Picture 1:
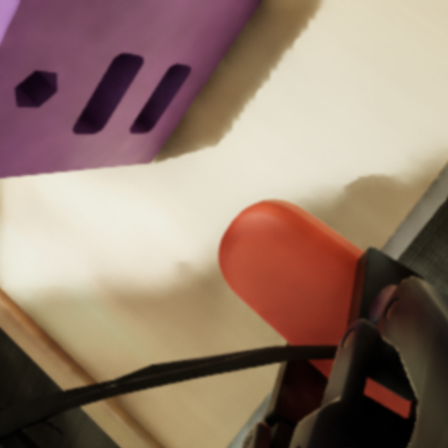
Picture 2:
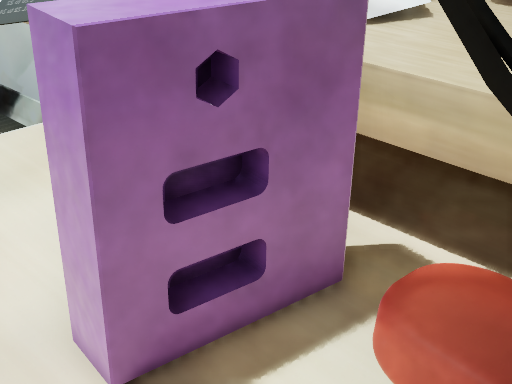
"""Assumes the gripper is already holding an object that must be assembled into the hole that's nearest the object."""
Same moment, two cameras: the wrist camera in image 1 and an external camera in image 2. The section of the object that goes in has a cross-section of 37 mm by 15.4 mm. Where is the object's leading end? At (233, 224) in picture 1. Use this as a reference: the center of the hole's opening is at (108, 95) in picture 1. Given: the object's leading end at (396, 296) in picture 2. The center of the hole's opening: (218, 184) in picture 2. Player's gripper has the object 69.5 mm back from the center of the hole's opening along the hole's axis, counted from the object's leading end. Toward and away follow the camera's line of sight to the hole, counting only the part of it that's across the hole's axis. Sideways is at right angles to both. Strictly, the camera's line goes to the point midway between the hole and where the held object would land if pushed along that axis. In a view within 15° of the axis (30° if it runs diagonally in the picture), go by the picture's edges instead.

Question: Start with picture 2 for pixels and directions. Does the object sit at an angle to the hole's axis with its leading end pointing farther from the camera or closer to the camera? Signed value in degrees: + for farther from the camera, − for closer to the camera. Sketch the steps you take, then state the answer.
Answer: Leading end at (396, 296)
20 mm back along its center line: (476, 342)
If it were straight, that would be at (470, 343)
The difference has a component of 4.6 px farther from the camera
At about 2.01 px/mm, that's 4.6 / 2.01 = 2.3 mm
Its rear end leans asin(2.3 / 20) = 7° that way, so its leading end points closer to the camera
Answer: -7

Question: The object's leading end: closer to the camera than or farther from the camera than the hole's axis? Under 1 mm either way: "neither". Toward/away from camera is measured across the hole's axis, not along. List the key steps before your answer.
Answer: Picture 2: leading end at (396, 296), hole at (218, 184)
Picture 1: leading end at (233, 224), hole at (108, 95)
Let g be the gap along the axis, d the offset away from picture 2's camera, and s the offset downward in picture 2
s ≈ -0.2 mm
In picture 2 it looks 47.3 mm out along the axis: 0.68 g + 0.74 d = 47.3
In picture 1 it looks 0.4 mm across the axis (right is positive): 0.97 d - 0.24 s = 0.4
Solving: g = 69.2 mm, d = 0.4 mm
Answer: neither

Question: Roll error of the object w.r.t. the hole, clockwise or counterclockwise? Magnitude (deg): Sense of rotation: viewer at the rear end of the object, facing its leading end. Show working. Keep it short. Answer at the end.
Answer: Across its leading end, its midline runs from (392, 319) to (401, 273)
Matched to the hole, that would run from (392, 318) to (401, 273)
So it's rolled about 1° clockwise
Answer: clockwise, 1°
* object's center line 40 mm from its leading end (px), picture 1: (322, 294)
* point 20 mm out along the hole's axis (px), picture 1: (142, 131)
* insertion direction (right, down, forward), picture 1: [-0.70, -0.70, 0.15]
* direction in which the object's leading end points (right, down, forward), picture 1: [-0.78, -0.61, 0.15]
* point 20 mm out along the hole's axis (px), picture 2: (260, 210)
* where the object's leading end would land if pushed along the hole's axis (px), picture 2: (219, 184)
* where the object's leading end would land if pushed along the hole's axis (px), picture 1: (108, 95)

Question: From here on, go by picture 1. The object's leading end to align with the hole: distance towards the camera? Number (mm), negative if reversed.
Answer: -0.1
